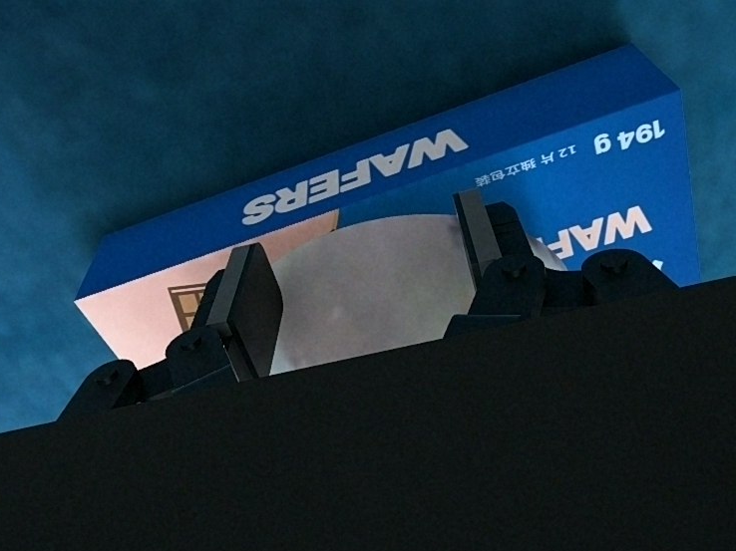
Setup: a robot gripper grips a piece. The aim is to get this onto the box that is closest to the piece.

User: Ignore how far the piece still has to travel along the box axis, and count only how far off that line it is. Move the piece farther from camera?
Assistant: Yes
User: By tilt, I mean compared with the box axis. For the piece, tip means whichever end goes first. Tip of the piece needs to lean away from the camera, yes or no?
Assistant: Yes
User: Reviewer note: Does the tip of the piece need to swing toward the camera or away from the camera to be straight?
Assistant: The tip needs to swing 16° away from the camera.
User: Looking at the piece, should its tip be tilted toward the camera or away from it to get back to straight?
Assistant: away
